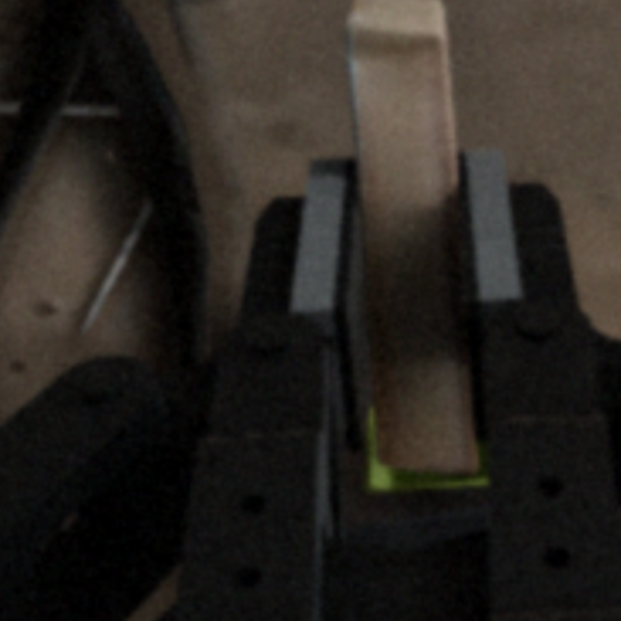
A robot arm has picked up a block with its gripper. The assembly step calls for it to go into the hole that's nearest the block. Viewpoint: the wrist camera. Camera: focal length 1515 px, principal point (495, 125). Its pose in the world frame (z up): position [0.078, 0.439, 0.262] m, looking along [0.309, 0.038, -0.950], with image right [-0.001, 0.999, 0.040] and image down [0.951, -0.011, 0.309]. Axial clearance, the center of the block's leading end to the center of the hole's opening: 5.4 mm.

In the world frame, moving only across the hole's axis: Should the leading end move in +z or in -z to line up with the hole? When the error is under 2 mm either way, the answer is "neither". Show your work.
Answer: Move right ≈ 0.8 mm, along [-0.14, 0.99, -0.09]
Move away from the camera ≈ 10.6 mm, along [0.01, -0.09, -1.00]
z: 0.8 × -0.09 + 10.6 × -1.0 = -10.7 mm
Answer: -z

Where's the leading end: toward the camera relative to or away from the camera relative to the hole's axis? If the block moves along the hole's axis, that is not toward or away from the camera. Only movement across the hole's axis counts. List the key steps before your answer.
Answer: Leading end at (430, 445), hole at (435, 441)
Gap along the axis ≈ 5.4 mm
Pushed straight in, it lands at (436, 477)
Its miss has a component of 35.6 px toward the camera
Scale that way ≈ 3.36 px/mm
Offset = 35.6 / 3.36 = 10.6 mm
Answer: Toward

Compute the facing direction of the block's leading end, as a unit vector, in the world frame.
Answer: [1.00, 0.04, -0.01]

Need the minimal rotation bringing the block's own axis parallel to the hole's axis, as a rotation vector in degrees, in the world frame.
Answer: [0, -1, 6]

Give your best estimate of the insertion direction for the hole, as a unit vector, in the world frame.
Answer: [0.99, 0.14, 0.00]
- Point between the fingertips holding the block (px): (412, 238)
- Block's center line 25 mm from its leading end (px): (421, 291)
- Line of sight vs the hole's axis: 61°
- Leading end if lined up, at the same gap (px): (429, 410)
